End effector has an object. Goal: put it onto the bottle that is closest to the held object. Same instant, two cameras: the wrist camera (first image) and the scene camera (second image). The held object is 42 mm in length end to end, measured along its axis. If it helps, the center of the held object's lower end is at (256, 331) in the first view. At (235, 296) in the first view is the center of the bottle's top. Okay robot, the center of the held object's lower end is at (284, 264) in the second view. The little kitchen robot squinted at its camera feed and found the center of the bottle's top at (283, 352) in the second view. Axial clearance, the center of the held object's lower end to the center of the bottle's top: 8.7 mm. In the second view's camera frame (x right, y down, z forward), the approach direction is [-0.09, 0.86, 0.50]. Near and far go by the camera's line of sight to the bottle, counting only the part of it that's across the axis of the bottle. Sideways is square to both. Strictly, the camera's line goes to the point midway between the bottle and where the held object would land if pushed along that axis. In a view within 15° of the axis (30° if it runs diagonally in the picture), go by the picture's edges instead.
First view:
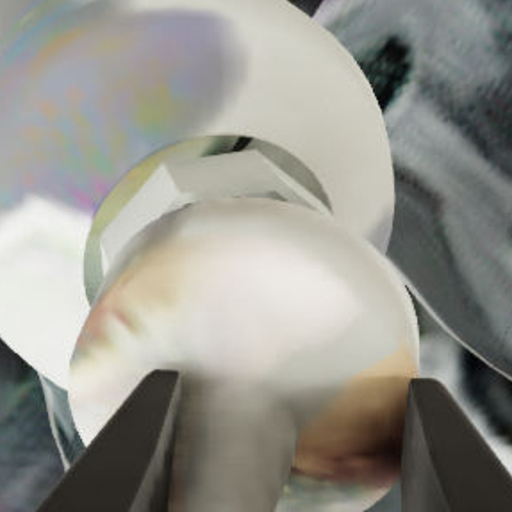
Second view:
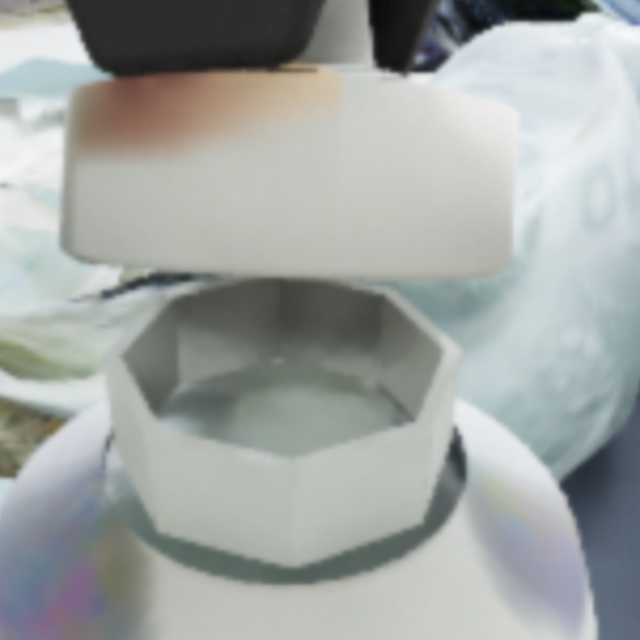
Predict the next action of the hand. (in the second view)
Tilt the object's rear end 25.1° closer to the camera, pivoting on its leading end. Then slide it straight on.
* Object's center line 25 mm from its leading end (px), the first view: (221, 500)
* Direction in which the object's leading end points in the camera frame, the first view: [0.12, -0.43, 0.90]
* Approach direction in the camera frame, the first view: [-0.30, -0.29, 0.91]
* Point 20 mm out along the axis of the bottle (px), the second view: (285, 133)
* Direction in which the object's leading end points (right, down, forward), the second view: [-0.05, 0.99, 0.09]
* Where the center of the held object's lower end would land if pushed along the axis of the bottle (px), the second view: (284, 353)
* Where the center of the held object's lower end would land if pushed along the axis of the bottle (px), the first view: (236, 295)
